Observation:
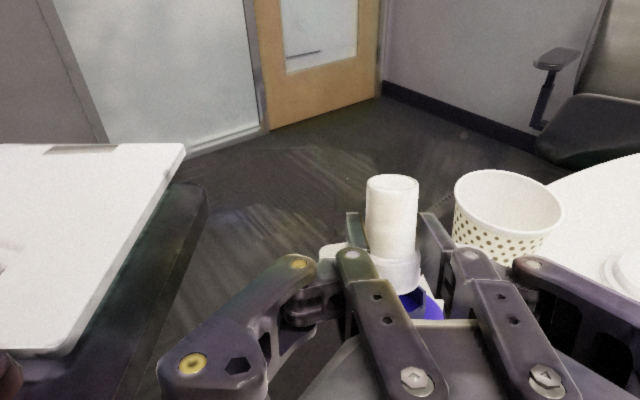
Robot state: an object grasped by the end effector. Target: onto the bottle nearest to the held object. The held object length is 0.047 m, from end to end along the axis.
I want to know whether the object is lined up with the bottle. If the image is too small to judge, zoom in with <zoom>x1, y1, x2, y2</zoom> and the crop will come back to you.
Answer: <zoom>310, 100, 570, 360</zoom>
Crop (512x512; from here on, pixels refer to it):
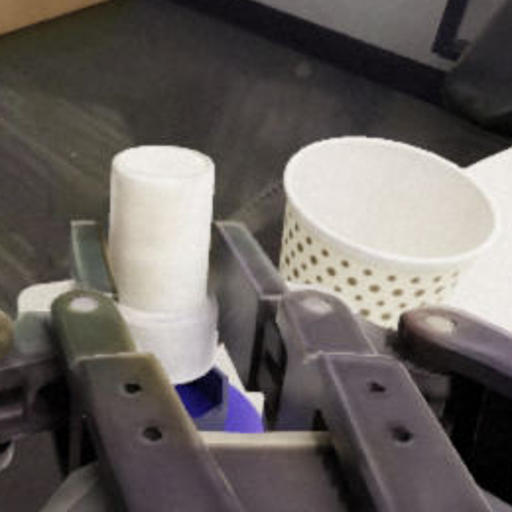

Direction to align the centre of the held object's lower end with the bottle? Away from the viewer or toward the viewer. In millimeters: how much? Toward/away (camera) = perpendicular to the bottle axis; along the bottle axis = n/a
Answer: 4.6 mm away

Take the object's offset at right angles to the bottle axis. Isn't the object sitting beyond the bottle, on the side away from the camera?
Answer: No

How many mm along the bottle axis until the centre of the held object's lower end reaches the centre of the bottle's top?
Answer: 15.9 mm

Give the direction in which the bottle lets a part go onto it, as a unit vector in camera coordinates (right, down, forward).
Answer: [0.03, 0.80, 0.59]

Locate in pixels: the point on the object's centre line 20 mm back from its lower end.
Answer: (157, 273)

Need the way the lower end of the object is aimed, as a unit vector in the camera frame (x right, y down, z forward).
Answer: [0.02, 0.92, 0.38]

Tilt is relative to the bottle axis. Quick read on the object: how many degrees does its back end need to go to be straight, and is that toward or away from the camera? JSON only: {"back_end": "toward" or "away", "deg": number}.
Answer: {"back_end": "toward", "deg": 13}

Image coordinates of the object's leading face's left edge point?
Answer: (92, 340)

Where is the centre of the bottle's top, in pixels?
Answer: (184, 384)

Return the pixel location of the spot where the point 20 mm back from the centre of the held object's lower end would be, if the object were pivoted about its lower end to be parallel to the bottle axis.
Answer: (160, 286)

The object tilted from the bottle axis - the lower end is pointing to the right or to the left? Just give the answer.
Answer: Right

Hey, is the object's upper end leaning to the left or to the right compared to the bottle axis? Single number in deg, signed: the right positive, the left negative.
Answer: -3

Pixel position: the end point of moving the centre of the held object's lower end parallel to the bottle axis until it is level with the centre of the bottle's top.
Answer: (148, 392)

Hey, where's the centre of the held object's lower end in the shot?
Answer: (153, 348)

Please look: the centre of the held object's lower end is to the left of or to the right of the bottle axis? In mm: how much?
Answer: 8.4 mm left

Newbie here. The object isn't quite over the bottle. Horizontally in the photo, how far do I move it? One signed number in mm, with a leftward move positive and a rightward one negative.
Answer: -8.4 mm

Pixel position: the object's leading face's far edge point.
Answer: (159, 316)
